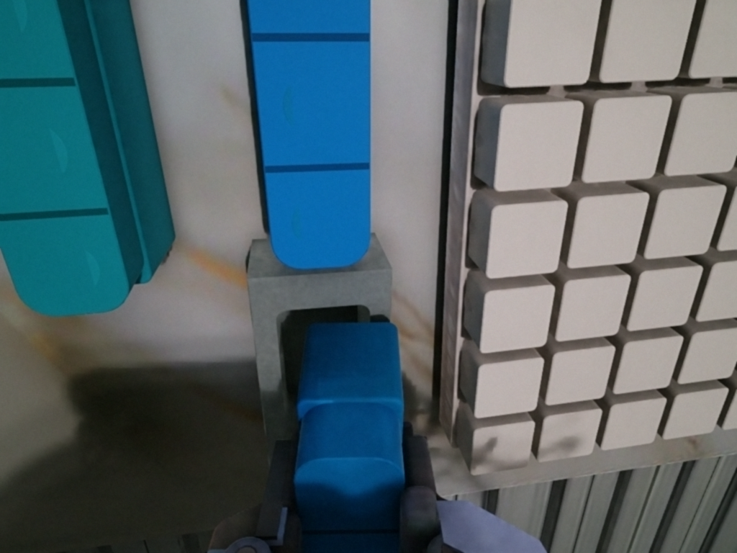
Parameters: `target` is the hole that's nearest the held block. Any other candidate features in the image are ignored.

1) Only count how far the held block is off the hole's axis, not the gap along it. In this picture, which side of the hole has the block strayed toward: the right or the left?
It has strayed toward the right.

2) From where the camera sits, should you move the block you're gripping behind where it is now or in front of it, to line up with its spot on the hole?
In front

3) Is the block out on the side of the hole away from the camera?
Yes

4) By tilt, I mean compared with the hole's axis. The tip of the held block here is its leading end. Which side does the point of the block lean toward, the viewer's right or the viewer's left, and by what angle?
The viewer's right, 9°

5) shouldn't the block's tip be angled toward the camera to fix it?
no
